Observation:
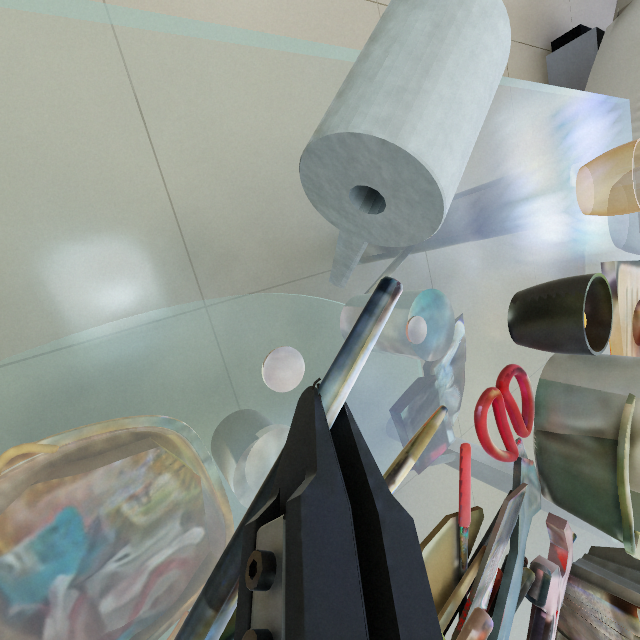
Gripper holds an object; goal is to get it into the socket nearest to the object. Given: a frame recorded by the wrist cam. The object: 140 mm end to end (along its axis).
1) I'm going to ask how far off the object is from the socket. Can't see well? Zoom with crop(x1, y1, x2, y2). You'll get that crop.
crop(280, 110, 530, 360)
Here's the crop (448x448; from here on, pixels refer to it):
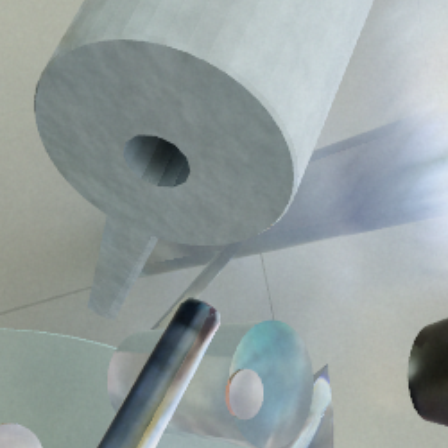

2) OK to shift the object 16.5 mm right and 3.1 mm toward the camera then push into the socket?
Not yet. That move goes the wrong way. Swing the object's back end 4 degrees right and 16 degrees toward the camera, pivoting on its leading end. Move the object 16.5 mm left and 3.1 mm toward the camera. Then guide it straight in.

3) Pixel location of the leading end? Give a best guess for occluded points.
(205, 303)

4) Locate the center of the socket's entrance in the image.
(156, 162)

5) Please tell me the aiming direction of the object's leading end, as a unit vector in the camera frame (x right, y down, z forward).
[0.48, -0.88, -0.04]

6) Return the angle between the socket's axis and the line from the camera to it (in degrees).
54

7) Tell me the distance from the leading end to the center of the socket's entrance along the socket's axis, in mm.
17.9

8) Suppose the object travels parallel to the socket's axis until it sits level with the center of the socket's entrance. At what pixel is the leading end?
(243, 212)
